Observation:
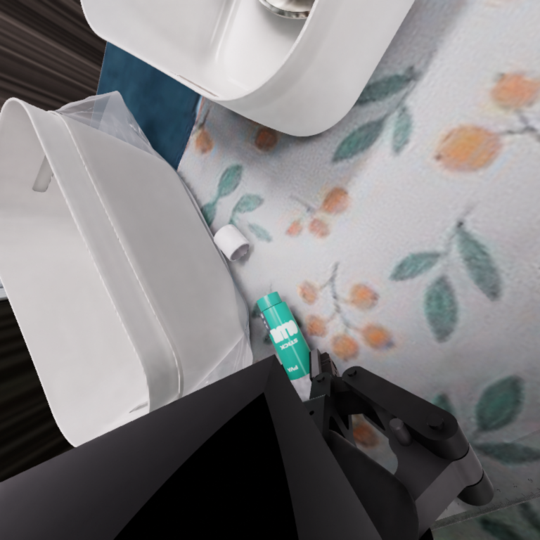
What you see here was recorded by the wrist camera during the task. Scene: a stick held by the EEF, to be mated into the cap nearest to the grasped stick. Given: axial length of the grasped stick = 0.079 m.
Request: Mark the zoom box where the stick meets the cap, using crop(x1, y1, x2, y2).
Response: crop(150, 210, 350, 410)
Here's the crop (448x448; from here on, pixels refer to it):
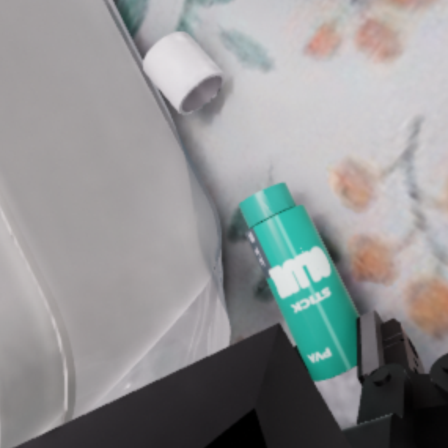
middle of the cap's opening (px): [202, 94]
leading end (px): [262, 193]
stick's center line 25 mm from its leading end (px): [292, 256]
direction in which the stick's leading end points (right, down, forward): [-0.43, -0.87, 0.24]
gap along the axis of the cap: 48 mm
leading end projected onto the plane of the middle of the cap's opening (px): [183, 101]
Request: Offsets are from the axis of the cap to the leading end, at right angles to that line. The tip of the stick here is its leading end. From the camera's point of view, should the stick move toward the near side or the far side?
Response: Toward the far side.
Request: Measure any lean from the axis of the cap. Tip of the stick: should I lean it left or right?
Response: Left.
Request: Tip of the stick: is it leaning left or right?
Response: Right.
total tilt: 15°
